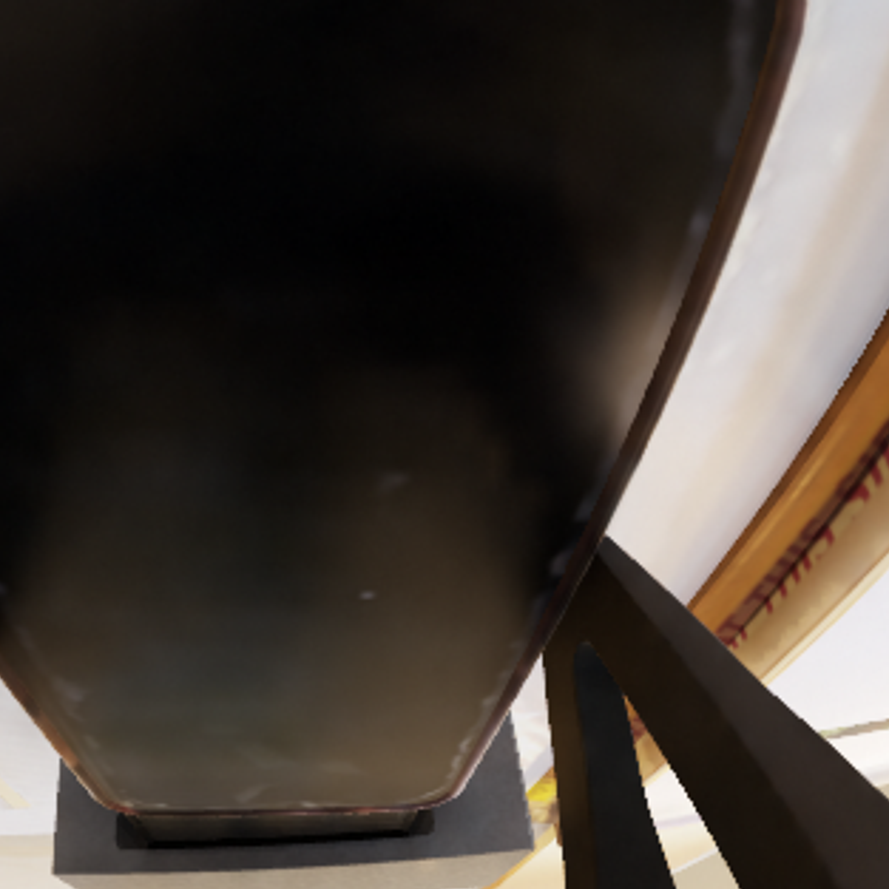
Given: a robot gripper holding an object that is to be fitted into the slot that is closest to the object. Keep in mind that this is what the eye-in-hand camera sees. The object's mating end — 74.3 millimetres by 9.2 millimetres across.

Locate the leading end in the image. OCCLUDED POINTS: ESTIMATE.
[279, 798]
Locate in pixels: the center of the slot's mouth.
[273, 822]
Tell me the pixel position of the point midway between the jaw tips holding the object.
[255, 554]
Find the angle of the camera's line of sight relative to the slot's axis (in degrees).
16
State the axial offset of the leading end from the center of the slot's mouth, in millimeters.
17.7
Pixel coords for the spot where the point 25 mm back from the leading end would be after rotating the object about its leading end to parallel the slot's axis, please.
[274, 754]
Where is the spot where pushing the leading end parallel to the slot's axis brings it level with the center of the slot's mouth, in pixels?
[281, 821]
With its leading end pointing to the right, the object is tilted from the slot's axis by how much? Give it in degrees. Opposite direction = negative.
0
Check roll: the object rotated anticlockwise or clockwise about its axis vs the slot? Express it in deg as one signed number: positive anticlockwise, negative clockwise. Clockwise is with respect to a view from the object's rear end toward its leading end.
-2
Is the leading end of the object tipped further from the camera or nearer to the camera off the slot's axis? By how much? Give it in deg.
1° nearer
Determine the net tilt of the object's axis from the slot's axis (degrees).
1
